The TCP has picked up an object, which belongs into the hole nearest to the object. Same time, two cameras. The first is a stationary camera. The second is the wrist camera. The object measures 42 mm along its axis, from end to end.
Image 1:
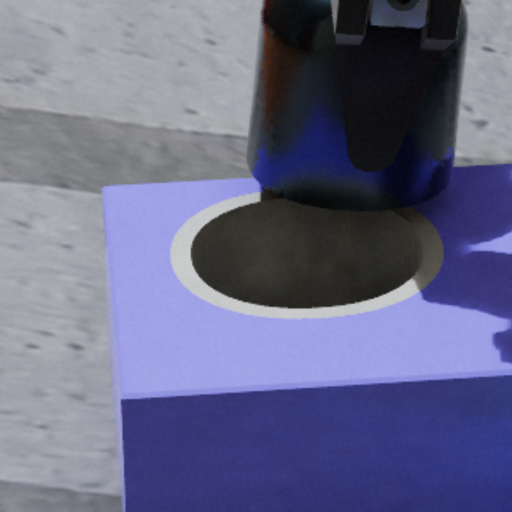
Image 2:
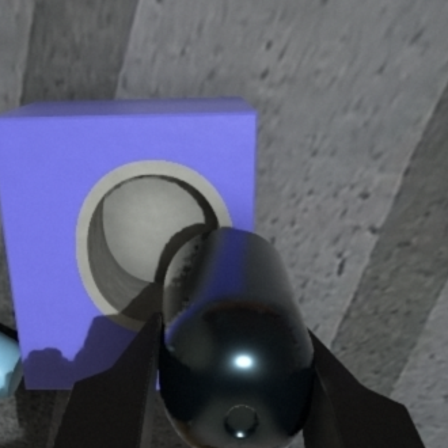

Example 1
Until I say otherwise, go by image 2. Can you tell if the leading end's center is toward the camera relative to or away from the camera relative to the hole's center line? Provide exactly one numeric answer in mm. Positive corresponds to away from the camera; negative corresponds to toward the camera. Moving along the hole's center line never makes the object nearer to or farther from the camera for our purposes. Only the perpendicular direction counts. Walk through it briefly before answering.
Image 2: leading end at (226, 296), hole at (154, 252)
Image 1: leading end at (349, 164), hole at (307, 250)
Let g be the gap along the axis, d the offset away from image 2's camera, and s the offset to the right in image 2
s ≈ 18.0 mm
In image 2 it looks 7.8 mm out along the axis: 0.38 g + 0.91 d - 0.17 s = 7.8
In image 1 it looks 15.6 mm out along the axis: 0.83 g + 0.05 d + 0.56 s = 15.6
Solving: g = 6.1 mm, d = 9.4 mm
Answer: 9.4

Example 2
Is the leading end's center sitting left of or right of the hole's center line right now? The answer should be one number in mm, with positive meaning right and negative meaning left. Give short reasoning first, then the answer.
Leading end at (226, 296), hole at (154, 252)
Gap along the axis ≈ 6.1 mm
Pushed straight in, it lands at (224, 285)
Its miss has a component of 69.9 px right
Scale that way ≈ 3.88 px/mm
Offset = 69.9 / 3.88 = 18.0 mm
Answer: 18.0

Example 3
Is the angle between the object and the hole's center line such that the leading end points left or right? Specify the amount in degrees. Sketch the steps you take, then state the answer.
Leading end at (226, 296)
30 mm back along its center line: (236, 377)
If it were straight, that would be at (236, 367)
The difference has a component of 0.5 px left
At about 5.18 px/mm, that's 0.5 / 5.18 = 0.1 mm
Its tail end leans asin(0.1 / 30) = 0° that way
Answer: 0°

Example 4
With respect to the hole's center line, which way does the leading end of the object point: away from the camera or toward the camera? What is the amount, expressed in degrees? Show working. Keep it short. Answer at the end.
If it were straight, the object would be seen about 27° from end-on
It's seen about 32° from end-on
Its tail end leans 32 - 27 = 5° away from the camera, so its leading end points toward the camera
Answer: 5° toward
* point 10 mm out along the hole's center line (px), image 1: (307, 203)
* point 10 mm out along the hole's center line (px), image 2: (152, 268)
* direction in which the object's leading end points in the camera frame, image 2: [0.05, -0.41, 0.91]
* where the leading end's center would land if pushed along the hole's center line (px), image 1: (349, 192)
